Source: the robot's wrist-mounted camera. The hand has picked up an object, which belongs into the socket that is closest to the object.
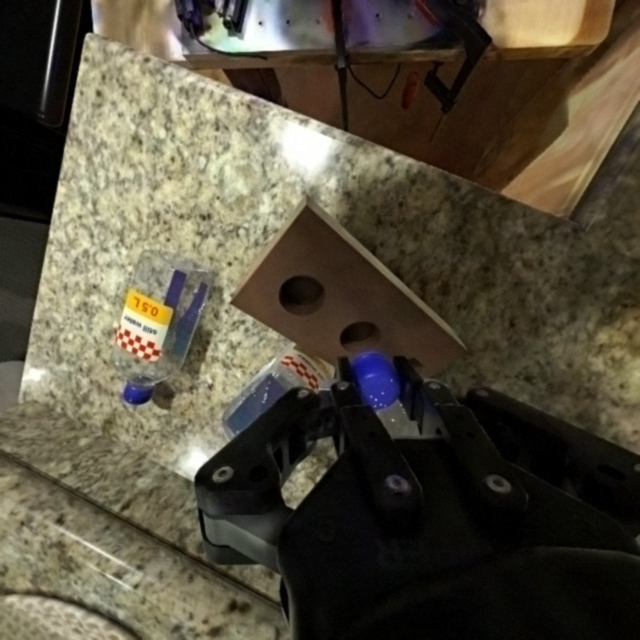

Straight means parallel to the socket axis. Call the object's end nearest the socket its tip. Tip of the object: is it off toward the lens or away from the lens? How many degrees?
Away from the lens, 8°
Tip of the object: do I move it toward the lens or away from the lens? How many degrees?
Toward the lens, 8°
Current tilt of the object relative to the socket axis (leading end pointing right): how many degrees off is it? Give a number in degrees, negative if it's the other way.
0
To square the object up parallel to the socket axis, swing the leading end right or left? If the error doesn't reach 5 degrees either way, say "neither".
neither
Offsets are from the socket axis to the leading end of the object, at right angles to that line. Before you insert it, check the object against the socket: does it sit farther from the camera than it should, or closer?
Closer
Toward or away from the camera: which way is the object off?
Toward the camera
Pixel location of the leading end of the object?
(369, 369)
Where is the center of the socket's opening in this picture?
(360, 338)
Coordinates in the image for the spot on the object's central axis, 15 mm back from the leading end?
(373, 384)
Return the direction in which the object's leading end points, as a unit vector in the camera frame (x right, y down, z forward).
[0.00, -0.46, 0.89]
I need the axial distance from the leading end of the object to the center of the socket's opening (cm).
3.85
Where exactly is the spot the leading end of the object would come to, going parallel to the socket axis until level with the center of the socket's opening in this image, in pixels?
(359, 332)
